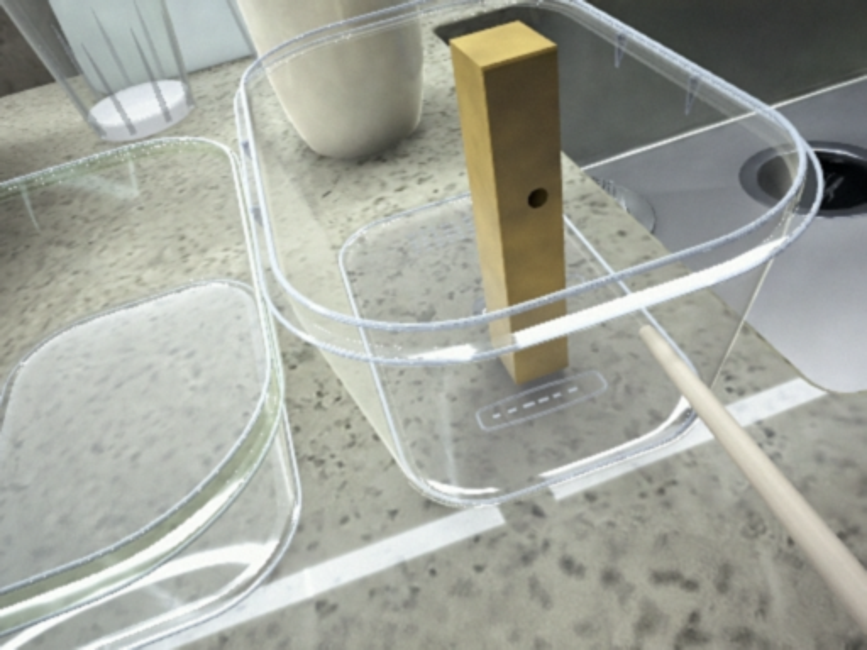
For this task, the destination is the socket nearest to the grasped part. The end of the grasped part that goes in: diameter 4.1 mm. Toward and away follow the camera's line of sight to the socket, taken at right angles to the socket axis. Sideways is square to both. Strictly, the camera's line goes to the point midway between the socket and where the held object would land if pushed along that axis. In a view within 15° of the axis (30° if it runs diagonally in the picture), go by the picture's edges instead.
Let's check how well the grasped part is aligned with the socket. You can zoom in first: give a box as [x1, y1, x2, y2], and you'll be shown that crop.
[440, 130, 750, 440]
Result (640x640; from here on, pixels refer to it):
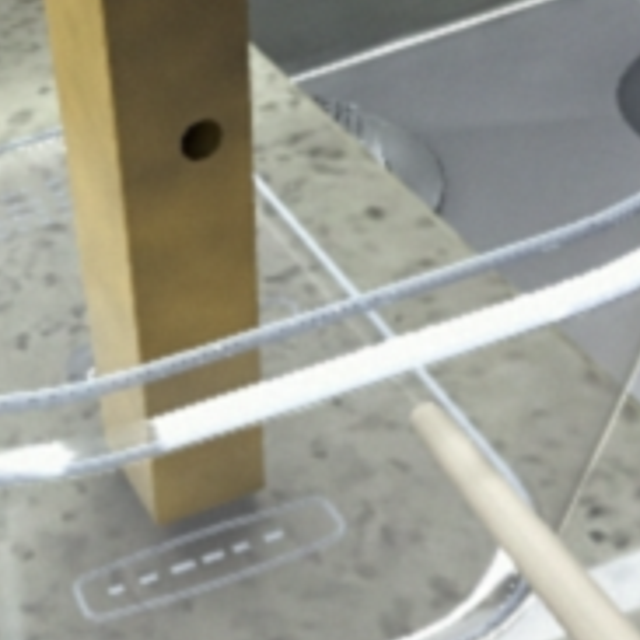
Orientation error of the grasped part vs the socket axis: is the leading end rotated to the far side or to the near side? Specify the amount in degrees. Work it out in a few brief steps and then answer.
Leading end at (420, 409)
20 mm back along its center line: (543, 561)
If it were straight, that would be at (549, 551)
The difference has a component of 4.6 px to the far side
At about 6.32 px/mm, that's 4.6 / 6.32 = 0.7 mm
Its tail end leans asin(0.7 / 20) = 2° that way, so its leading end points to the near side
So: 2° to the near side
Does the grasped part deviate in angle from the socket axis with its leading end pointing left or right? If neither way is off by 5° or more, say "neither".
neither
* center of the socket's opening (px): (201, 140)
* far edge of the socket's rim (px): (213, 153)
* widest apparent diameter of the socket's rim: 47 px
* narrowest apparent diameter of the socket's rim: 35 px
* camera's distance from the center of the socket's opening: 17.8 cm
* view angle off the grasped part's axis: 55°
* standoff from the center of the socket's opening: 54.5 mm
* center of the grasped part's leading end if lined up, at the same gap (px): (445, 400)
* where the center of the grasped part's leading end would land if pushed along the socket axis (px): (181, 146)
